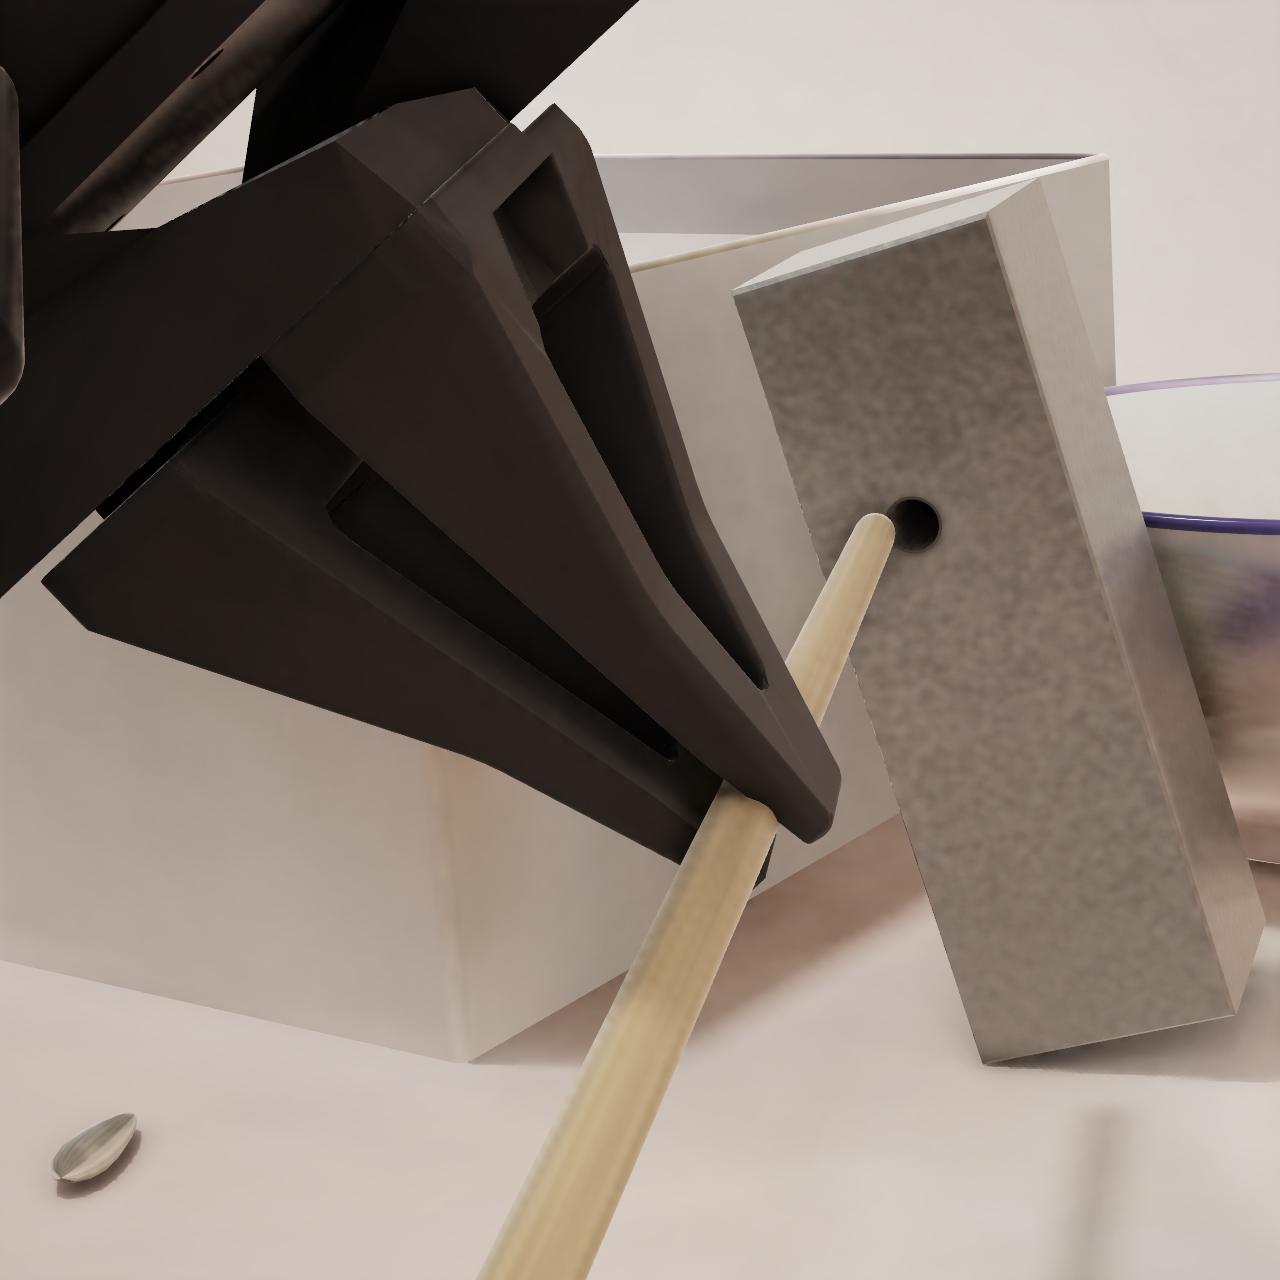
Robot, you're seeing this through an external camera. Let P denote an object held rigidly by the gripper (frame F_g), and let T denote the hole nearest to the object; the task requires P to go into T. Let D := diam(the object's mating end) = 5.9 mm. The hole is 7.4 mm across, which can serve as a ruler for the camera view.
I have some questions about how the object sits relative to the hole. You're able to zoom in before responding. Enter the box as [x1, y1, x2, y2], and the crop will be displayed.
[800, 430, 970, 600]
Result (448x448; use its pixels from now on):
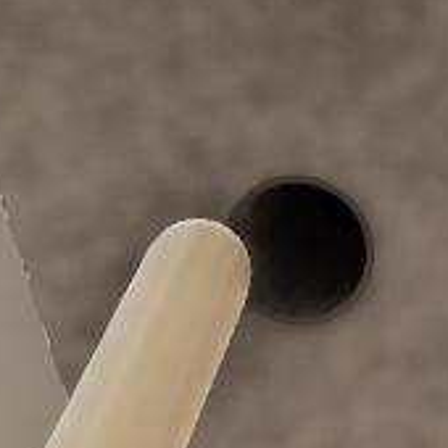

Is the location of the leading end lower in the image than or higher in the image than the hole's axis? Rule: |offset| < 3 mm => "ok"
ok

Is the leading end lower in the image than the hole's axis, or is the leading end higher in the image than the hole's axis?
Higher

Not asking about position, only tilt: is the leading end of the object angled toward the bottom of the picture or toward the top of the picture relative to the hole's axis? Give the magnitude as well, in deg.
Up, 1 degree

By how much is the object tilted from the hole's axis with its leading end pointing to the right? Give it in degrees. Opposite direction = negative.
-7

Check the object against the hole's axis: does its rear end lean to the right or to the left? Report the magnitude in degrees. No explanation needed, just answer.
Right, 7 degrees

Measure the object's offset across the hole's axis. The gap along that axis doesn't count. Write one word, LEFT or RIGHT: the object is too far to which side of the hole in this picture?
LEFT

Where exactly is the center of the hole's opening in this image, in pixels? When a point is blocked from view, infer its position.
(298, 250)

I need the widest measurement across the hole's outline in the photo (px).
139 px

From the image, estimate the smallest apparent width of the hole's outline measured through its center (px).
131 px

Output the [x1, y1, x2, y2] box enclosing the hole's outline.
[230, 183, 366, 317]

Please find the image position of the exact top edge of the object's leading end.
(202, 212)

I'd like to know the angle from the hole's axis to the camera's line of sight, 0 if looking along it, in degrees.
19 degrees

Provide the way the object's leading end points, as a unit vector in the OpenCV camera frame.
[0.20, -0.30, 0.93]

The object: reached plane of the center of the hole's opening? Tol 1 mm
No

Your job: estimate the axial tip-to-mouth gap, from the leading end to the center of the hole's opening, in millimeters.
12.1 mm

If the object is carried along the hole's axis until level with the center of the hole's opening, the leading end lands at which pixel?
(254, 211)

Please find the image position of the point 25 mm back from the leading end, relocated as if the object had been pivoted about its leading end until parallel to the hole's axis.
(82, 381)
